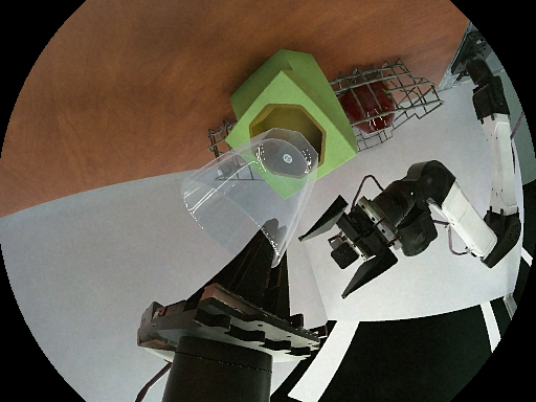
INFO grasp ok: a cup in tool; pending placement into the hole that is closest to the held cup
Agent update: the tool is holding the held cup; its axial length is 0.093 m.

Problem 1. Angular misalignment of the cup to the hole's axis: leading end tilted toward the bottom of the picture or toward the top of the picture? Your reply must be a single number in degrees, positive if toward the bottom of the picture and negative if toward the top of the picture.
-7
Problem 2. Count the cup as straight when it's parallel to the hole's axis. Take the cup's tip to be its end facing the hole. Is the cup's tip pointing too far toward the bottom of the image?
No
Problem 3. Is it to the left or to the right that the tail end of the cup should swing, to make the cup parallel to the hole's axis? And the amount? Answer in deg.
8° right
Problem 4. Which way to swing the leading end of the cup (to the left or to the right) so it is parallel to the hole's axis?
Left
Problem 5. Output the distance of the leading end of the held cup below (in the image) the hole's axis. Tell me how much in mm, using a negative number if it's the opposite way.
9.3
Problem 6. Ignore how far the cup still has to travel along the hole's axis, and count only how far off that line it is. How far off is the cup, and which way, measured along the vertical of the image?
9.3 mm toward the bottom
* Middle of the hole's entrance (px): [285, 142]
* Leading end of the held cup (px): [288, 157]
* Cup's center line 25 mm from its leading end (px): [275, 172]
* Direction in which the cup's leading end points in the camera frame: [0.52, -0.65, 0.56]
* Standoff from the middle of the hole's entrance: 11.7 mm
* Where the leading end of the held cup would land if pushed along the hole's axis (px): [292, 152]
